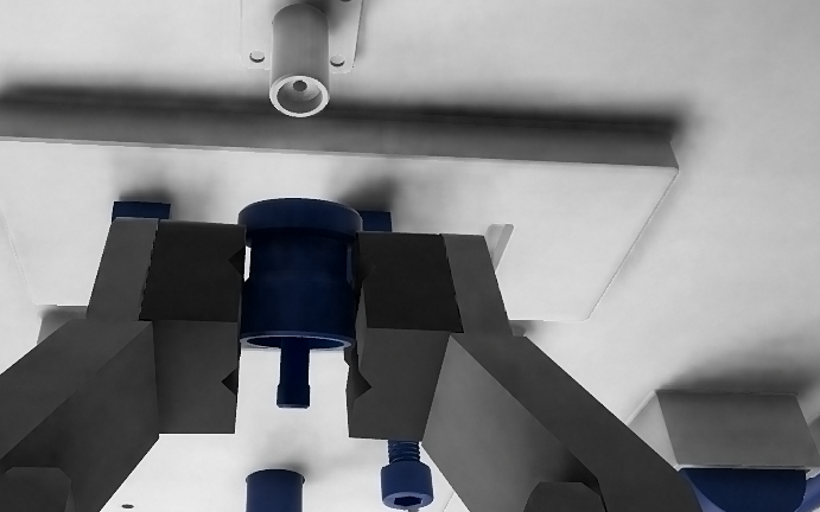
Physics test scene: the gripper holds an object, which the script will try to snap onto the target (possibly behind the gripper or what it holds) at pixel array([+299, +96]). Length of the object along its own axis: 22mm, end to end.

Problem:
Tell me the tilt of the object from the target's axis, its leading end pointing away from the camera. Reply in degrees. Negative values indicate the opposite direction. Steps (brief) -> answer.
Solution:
If it were straight, the object would be seen about 51° from end-on
It's seen about 74° from end-on
Its rear end leans 74 - 51 = 23° further from the camera, so its leading end points nearer to the camera
Answer: -23
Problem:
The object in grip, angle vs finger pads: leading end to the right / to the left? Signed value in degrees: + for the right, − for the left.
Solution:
0
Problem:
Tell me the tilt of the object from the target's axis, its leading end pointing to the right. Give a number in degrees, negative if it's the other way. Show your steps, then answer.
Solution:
Leading end at (300, 214)
20 mm back along its center line: (293, 388)
If it were straight, that would be at (299, 367)
The difference has a component of 6.1 px to the left
At about 9.39 px/mm, that's 6.1 / 9.39 = 0.6 mm
Its rear end leans asin(0.6 / 20) = 2° that way, so its leading end points to the right
Answer: 2
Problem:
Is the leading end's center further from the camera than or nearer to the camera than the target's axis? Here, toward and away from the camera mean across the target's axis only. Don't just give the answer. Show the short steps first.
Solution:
Leading end at (300, 214), target at (299, 96)
Gap along the axis ≈ 22.4 mm
Pushed straight on, it lands at (300, 85)
Its miss has a component of 11.4 px nearer to the camera
Scale that way ≈ 5.43 px/mm
Offset = 11.4 / 5.43 = 2.1 mm
Answer: nearer
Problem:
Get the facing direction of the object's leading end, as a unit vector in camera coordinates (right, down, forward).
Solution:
[0.03, -0.96, 0.29]
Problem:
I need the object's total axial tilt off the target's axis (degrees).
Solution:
23
